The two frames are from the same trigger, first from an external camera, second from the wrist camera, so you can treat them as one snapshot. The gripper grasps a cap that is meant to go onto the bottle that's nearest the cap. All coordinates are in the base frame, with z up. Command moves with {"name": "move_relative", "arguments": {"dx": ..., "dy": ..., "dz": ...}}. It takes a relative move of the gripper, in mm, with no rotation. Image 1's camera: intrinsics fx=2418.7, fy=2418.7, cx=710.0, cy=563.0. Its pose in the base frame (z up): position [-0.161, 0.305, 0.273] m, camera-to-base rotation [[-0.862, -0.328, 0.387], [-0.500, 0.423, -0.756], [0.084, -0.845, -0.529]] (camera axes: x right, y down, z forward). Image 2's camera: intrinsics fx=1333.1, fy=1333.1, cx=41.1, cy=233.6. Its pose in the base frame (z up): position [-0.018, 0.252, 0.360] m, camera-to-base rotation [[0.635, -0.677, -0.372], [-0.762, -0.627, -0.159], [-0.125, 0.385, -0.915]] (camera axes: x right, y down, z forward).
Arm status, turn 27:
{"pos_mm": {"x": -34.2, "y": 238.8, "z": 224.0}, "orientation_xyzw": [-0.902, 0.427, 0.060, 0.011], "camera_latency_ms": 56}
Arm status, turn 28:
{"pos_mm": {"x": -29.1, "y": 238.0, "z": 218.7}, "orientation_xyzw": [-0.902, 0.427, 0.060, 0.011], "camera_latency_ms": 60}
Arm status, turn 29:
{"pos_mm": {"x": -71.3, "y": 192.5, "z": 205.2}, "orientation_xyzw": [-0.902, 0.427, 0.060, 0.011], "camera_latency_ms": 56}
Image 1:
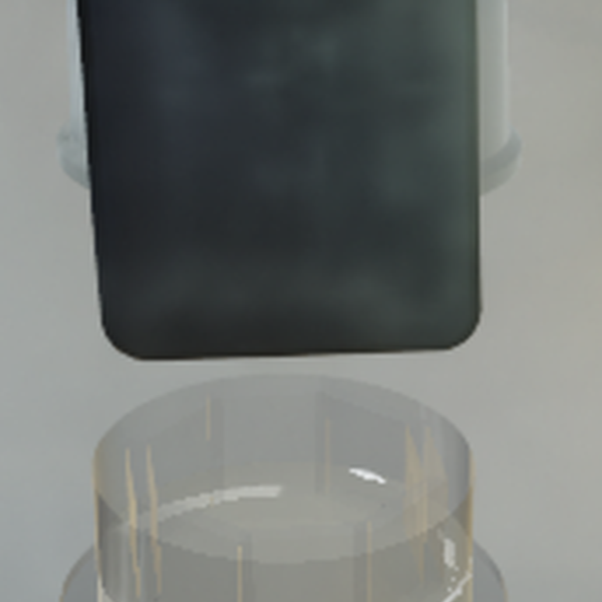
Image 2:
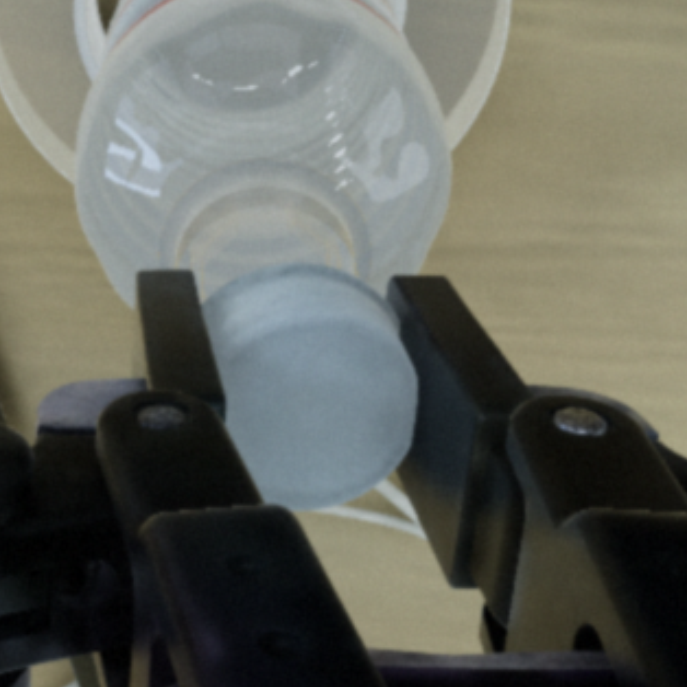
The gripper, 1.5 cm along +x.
{"name": "move_relative", "arguments": {"dx": 15.0, "dy": 0.0, "dz": 0.0}}
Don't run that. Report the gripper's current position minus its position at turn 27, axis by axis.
{"x": -37.1, "y": -46.3, "z": -18.8}
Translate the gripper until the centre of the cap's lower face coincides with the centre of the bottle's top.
{"name": "move_relative", "arguments": {"dx": -1.0, "dy": 2.3, "dz": -20.6}}
